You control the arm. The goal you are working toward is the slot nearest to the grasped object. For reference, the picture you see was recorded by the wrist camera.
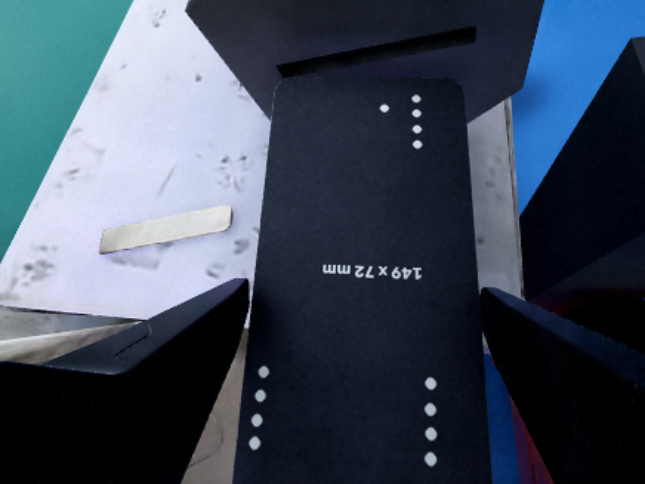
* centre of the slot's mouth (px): (369, 54)
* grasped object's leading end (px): (368, 78)
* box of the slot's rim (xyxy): [275, 25, 476, 78]
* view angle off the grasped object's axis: 54 degrees
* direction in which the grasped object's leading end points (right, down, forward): [0.04, -0.96, 0.29]
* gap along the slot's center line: 8.9 mm
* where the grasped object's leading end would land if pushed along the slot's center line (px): (368, 60)
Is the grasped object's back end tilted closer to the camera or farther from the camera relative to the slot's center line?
farther
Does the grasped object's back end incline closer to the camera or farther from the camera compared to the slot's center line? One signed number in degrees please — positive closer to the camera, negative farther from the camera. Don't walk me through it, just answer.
-7
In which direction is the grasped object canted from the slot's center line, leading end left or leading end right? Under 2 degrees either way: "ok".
ok
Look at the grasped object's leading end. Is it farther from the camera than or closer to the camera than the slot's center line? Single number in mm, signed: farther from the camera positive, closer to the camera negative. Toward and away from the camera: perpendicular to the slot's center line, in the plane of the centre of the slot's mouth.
2.8
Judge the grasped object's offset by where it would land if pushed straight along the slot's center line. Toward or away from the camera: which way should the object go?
Toward the camera
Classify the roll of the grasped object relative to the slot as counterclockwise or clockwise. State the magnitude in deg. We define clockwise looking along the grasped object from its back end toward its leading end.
clockwise, 14 degrees
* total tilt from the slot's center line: 7 degrees
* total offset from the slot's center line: 2.9 mm
